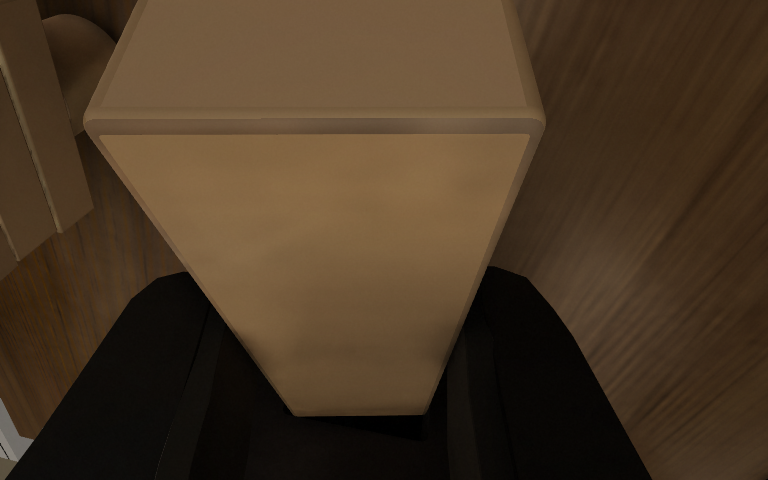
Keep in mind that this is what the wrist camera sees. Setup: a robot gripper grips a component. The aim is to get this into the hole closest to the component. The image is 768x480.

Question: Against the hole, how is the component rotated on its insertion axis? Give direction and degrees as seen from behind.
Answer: Anticlockwise 11°
